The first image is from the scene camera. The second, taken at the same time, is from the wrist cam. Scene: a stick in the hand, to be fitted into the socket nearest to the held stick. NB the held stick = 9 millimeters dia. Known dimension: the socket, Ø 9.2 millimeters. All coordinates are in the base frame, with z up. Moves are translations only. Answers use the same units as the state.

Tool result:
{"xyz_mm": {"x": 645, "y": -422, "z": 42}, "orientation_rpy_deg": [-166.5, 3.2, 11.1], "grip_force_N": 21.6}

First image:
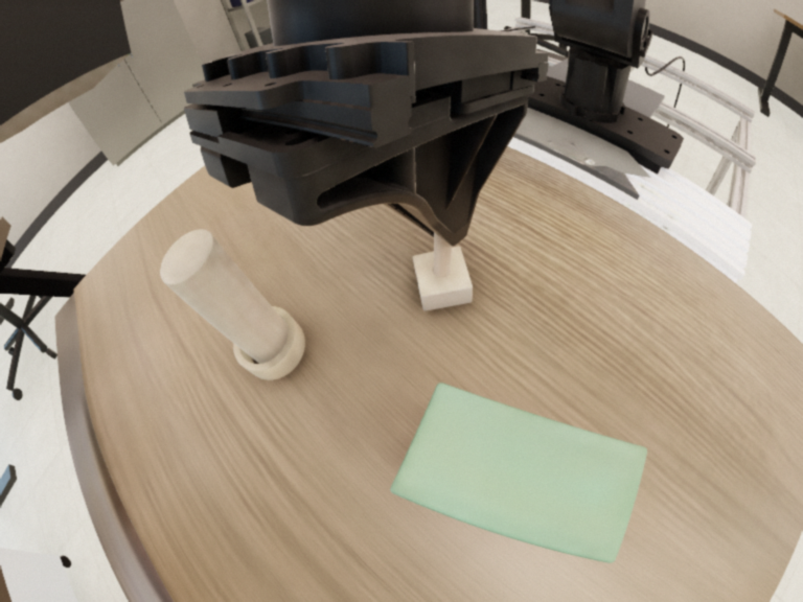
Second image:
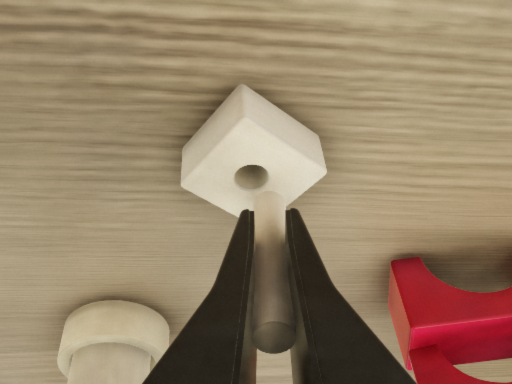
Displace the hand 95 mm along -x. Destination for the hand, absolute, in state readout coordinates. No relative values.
{"x": 550, "y": -422, "z": 42}
